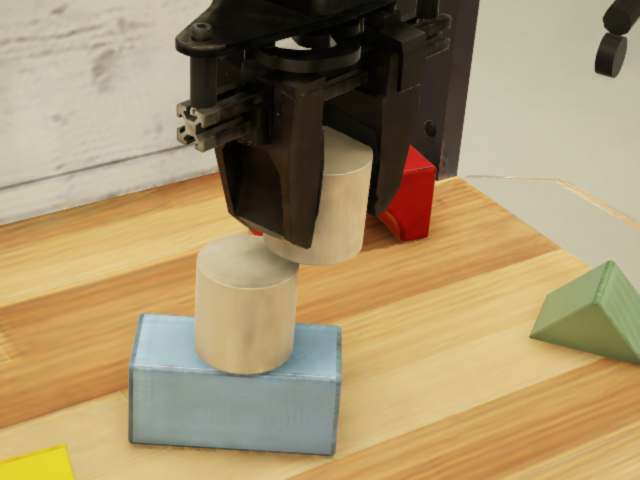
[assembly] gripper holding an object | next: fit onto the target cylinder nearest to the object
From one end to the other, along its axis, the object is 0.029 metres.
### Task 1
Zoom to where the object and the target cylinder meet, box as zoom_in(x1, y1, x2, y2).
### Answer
zoom_in(120, 50, 510, 440)
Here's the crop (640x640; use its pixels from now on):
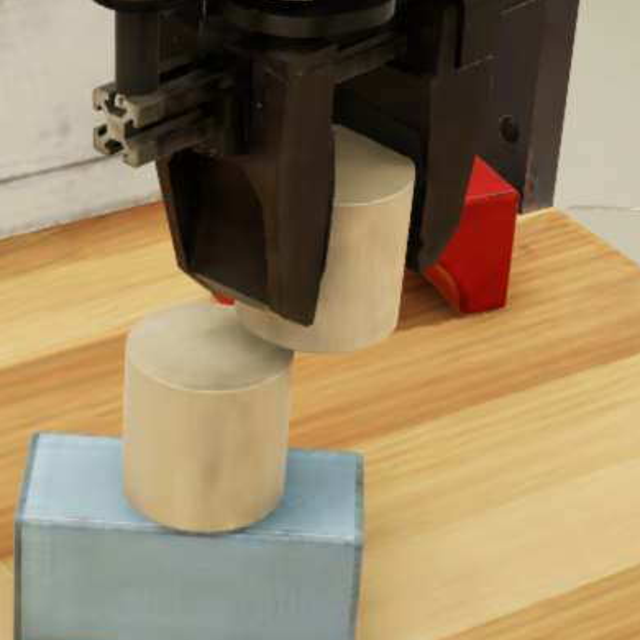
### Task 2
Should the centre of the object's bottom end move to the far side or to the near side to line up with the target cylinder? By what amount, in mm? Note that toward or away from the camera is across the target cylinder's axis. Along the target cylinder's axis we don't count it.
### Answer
9 mm to the near side
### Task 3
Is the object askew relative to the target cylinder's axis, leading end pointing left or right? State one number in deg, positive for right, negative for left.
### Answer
-1.0
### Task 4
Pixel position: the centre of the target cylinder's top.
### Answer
(210, 344)
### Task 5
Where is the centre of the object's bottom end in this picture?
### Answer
(316, 311)
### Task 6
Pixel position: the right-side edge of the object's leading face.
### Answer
(397, 318)
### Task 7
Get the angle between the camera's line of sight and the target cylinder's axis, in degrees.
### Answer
58.5
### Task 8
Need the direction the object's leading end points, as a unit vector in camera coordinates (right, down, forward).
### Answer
[-0.09, 0.85, 0.52]
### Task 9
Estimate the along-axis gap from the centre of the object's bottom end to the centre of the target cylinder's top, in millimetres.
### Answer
2
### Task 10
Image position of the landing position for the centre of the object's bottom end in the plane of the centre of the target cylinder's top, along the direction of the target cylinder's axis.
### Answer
(315, 323)
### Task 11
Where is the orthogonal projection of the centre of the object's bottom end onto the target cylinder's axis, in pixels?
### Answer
(210, 332)
